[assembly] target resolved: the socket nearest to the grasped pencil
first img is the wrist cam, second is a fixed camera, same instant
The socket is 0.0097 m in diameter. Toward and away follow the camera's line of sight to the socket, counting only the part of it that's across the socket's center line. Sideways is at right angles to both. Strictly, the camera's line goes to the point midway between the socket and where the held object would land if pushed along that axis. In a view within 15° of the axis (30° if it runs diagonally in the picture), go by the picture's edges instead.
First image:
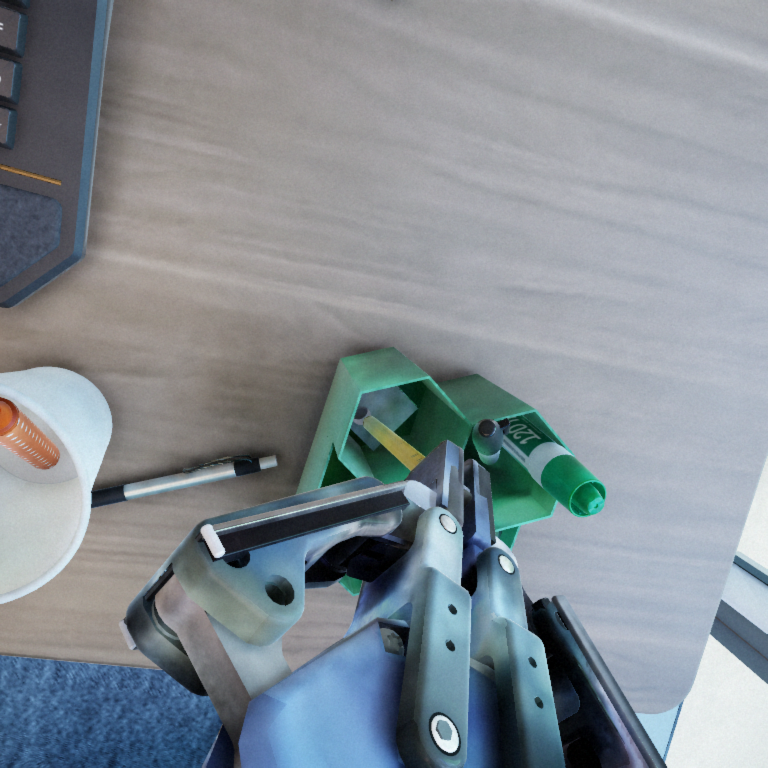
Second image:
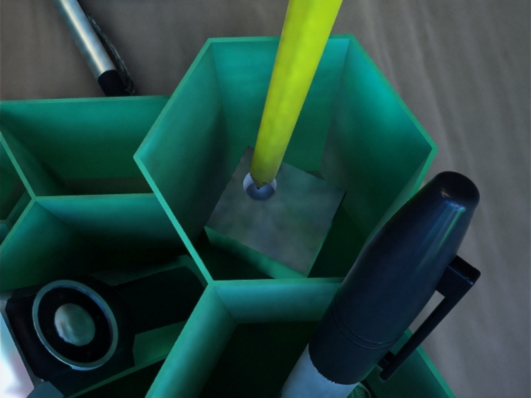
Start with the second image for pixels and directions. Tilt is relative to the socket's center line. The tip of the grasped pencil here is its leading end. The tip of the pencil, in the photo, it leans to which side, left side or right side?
left

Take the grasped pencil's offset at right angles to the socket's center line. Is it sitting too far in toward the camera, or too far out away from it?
Too far in toward the camera
